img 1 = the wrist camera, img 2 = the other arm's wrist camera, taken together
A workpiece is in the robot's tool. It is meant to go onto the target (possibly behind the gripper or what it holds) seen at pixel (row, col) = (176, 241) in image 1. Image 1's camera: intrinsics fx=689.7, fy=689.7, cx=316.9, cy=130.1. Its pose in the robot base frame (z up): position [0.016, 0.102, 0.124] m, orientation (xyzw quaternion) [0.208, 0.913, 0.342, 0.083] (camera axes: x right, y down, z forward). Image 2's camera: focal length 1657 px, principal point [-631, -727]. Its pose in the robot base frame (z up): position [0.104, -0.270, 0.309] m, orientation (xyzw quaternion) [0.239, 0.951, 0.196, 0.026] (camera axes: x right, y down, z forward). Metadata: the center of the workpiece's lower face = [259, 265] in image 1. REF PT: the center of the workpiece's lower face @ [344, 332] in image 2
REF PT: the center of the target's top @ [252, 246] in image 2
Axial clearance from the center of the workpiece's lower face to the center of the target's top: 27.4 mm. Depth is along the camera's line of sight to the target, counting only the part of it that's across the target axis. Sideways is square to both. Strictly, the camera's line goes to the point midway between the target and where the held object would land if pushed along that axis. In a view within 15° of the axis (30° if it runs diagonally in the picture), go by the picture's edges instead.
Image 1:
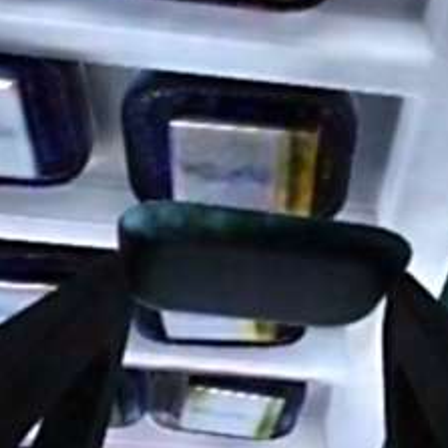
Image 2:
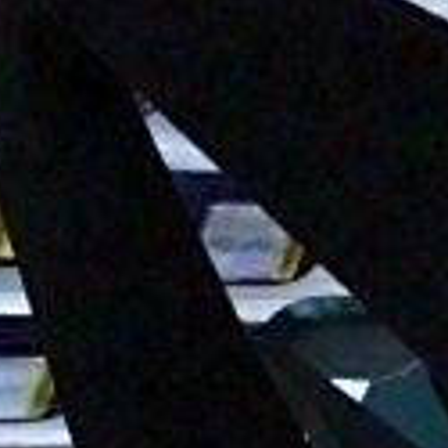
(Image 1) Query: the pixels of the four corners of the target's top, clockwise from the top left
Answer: [165, 121], [319, 131], [308, 224], [172, 216]
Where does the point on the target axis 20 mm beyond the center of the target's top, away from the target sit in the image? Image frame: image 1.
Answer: [231, 254]
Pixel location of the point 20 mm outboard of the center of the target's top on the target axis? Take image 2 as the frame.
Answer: [296, 323]
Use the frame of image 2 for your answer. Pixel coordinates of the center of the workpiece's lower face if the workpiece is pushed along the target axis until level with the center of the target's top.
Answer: [280, 226]
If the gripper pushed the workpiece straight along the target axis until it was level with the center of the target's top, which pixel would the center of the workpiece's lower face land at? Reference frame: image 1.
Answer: [270, 153]
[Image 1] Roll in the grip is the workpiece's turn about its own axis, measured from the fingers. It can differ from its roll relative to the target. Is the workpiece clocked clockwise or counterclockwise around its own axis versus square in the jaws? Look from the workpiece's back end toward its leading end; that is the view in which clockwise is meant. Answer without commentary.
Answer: Clockwise
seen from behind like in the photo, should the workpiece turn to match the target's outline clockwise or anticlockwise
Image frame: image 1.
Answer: anticlockwise
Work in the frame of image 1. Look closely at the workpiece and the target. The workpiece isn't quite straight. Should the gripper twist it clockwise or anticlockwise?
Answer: anticlockwise
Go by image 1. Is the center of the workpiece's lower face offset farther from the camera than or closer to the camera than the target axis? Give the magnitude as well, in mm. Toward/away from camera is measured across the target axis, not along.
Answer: Closer, 7.3 mm
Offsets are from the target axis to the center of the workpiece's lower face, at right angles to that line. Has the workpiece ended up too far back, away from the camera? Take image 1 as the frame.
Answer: No
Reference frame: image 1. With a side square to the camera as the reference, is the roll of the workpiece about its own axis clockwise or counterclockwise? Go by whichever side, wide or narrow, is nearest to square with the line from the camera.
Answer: Clockwise
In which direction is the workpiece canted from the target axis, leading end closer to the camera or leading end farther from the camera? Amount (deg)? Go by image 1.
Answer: Closer, 14°
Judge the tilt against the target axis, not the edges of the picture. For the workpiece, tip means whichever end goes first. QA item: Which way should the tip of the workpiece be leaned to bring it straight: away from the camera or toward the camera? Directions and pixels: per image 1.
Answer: The tip should be leaned 14° away from the camera.
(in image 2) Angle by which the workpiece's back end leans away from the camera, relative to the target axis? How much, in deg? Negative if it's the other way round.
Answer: 11
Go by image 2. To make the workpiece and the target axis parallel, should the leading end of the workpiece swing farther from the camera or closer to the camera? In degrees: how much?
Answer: Farther, 11°
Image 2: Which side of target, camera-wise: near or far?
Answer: Near.
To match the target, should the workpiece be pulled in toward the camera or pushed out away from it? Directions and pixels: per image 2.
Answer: Pushed out
